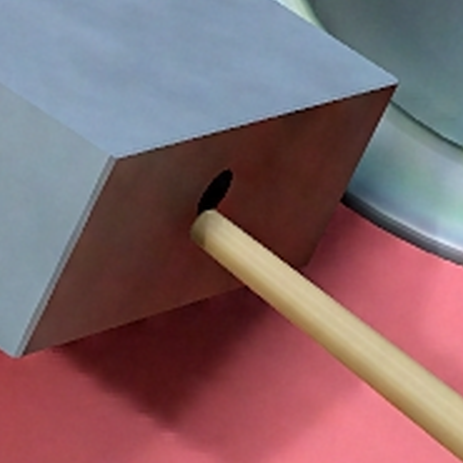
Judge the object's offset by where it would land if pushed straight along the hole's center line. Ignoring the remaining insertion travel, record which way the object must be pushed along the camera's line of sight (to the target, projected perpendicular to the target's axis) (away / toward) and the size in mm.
Away, 5.6 mm
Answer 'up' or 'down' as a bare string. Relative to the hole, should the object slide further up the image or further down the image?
up
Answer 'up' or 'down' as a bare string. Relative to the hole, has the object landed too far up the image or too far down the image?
down
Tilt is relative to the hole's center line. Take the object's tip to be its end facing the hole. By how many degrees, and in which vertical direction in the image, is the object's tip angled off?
5° up
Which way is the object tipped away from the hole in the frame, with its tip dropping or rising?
rising
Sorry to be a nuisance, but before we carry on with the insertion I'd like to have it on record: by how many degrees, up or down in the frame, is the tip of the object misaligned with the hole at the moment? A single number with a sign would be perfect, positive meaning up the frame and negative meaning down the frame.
+5°
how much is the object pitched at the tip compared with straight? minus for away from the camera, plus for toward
+4°
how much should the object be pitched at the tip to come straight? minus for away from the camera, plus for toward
-4°
